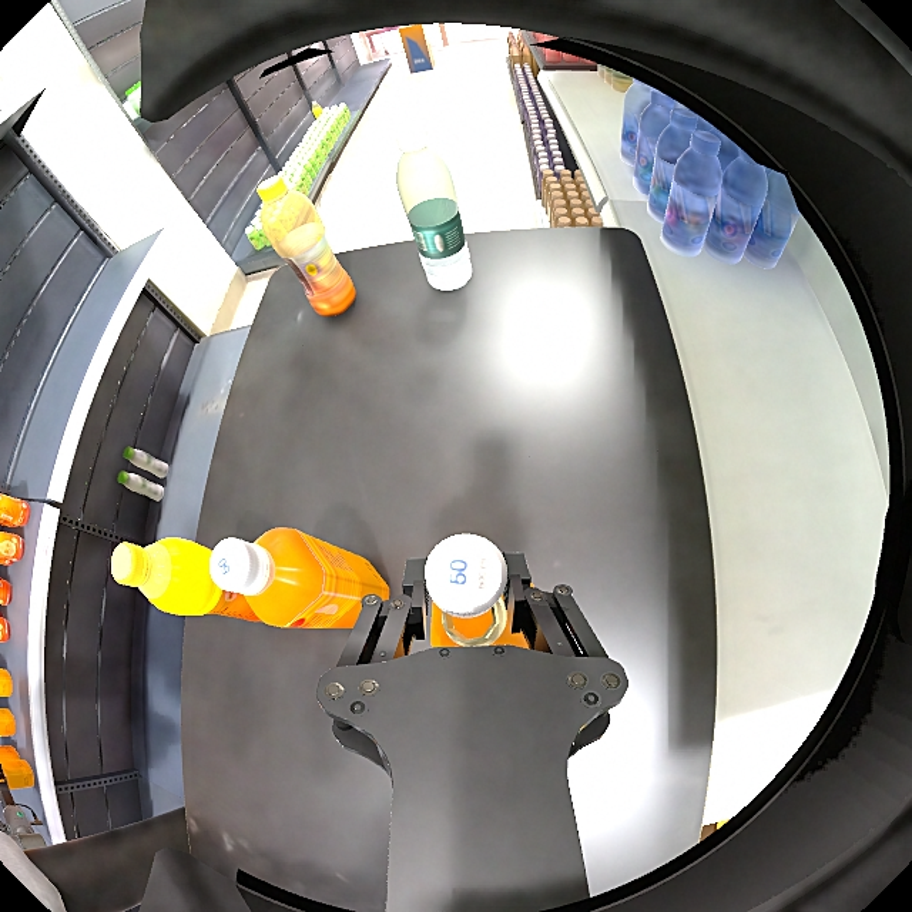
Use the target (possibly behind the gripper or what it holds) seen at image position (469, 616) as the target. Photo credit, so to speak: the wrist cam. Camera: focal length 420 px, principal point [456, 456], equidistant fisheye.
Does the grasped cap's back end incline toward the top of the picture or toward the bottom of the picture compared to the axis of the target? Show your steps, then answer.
Leading end at [465, 580]
20 mm back along its center line: [466, 572]
If it were straight, that would be at [457, 576]
The difference has a component of 3.3 px toward the top of the picture
At about 2.57 px/mm, that's 3.3 / 2.57 = 1.3 mm
Its back end leans asin(1.3 / 20) = 4° that way, so its leading end points toward the bottom of the picture
Answer: Up
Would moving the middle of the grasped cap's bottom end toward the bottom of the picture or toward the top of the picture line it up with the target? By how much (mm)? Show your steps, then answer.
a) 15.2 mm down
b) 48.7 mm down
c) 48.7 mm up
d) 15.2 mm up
Leading end at [465, 580], target at [469, 616]
Gap along the axis ≈ 20.4 mm
Pushed straight on, it lands at [471, 584]
Its miss has a component of 31.7 px toward the top of the picture
Scale that way ≈ 2.08 px/mm
Offset = 31.7 / 2.08 = 15.2 mm
Answer: a
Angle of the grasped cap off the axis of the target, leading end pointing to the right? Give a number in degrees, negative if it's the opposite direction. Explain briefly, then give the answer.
Leading end at [465, 580]
20 mm back along its center line: [466, 572]
If it were straight, that would be at [457, 576]
The difference has a component of 8.4 px to the right
At about 2.59 px/mm, that's 8.4 / 2.59 = 3.2 mm
Its back end leans asin(3.2 / 20) = 9° that way, so its leading end points to the left
Answer: -9
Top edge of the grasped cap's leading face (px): [465, 544]
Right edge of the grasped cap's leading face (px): [503, 580]
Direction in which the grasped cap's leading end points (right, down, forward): [0.01, 0.44, 0.90]
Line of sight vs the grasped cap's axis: 9 deg
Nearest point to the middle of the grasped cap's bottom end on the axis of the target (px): [462, 616]
